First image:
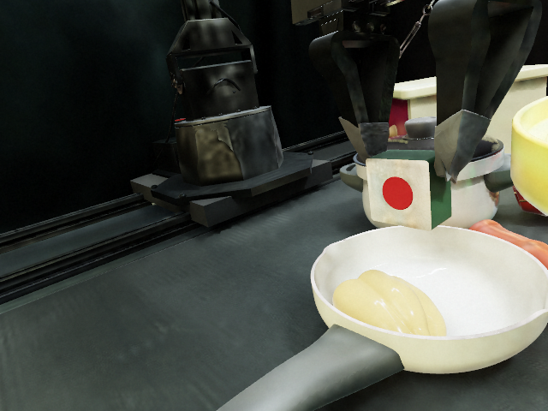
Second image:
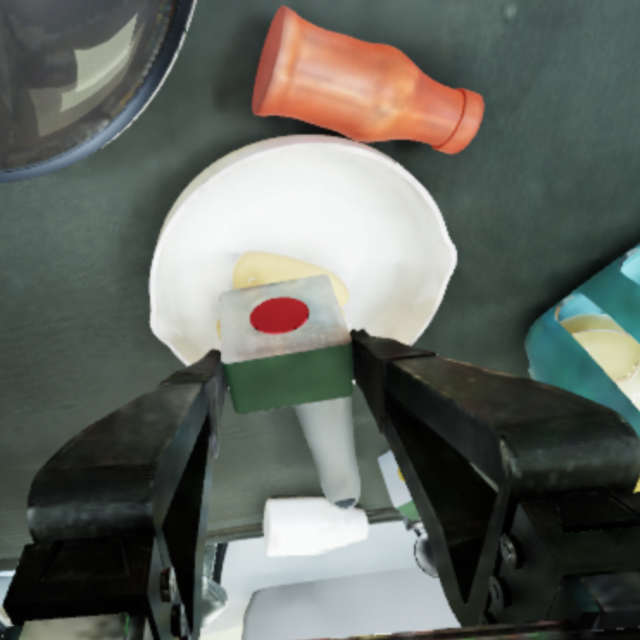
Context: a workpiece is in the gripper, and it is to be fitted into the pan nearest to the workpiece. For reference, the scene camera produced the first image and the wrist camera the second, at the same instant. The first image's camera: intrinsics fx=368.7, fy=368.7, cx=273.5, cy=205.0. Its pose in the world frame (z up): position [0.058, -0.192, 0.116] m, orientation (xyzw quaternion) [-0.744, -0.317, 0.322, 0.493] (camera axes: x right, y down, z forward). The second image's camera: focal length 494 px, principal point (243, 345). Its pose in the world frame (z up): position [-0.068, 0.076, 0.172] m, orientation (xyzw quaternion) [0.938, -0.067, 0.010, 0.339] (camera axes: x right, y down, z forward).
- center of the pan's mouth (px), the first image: (418, 268)
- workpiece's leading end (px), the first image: (410, 219)
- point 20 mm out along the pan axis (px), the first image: (416, 234)
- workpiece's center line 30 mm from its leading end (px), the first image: (406, 167)
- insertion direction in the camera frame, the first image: [0.17, 0.94, 0.31]
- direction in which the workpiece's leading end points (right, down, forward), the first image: [0.17, 0.94, 0.30]
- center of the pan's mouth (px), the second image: (299, 293)
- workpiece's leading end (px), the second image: (276, 307)
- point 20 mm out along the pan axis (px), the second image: (308, 324)
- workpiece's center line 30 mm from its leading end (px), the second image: (287, 365)
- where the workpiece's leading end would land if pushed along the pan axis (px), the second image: (269, 273)
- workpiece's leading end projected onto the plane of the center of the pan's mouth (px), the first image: (412, 255)

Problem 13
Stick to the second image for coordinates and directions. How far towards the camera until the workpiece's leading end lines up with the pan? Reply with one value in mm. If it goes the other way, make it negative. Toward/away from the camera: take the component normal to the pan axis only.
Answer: -12

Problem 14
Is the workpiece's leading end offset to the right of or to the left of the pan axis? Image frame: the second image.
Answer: left

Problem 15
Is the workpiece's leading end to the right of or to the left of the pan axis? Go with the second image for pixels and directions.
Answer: left

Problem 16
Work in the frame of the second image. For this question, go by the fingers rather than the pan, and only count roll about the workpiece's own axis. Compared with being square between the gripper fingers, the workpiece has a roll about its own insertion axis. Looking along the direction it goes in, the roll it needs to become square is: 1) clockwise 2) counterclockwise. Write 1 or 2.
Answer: 1

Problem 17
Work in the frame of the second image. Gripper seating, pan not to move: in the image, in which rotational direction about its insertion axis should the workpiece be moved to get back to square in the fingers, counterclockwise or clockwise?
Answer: Clockwise

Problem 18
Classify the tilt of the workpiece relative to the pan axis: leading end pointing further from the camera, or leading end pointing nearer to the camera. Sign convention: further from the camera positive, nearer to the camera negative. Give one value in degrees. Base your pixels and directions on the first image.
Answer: -1
